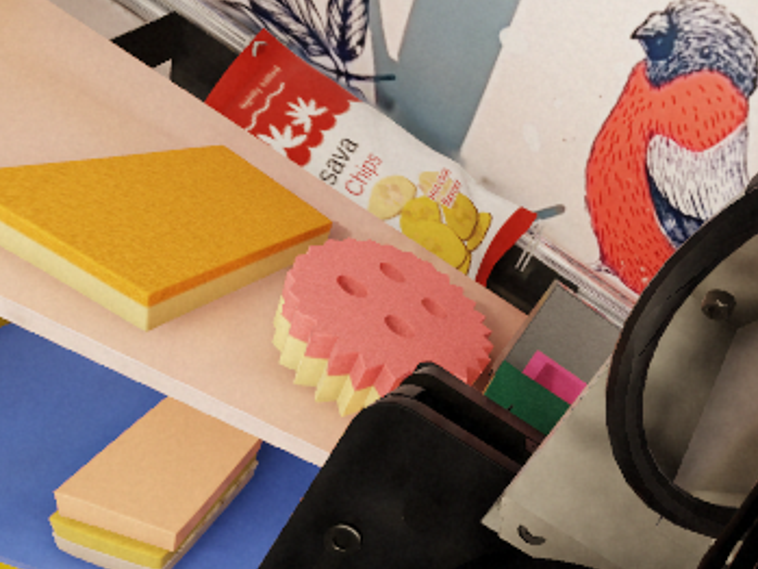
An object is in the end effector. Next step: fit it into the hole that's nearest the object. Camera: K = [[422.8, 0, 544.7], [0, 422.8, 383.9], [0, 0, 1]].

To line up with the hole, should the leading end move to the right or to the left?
right
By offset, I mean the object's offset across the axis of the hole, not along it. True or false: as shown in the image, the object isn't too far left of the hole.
False
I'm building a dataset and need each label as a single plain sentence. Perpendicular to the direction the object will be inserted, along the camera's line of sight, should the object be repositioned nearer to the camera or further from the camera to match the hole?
It should be repositioned further from the camera.
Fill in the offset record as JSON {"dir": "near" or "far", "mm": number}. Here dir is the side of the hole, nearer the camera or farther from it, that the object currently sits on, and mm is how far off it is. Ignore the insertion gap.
{"dir": "near", "mm": 6}
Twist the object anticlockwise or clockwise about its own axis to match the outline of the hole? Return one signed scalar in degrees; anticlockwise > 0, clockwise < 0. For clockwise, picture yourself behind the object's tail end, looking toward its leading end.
-1
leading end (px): [544, 407]
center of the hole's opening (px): [584, 410]
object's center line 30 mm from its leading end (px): [541, 429]
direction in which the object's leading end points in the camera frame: [0.05, -0.31, 0.95]
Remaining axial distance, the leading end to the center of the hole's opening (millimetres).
Unclear at this size: roughly 0 to 5 mm. A closer look would help.
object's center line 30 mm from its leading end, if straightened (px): [545, 429]
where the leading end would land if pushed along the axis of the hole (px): [544, 406]
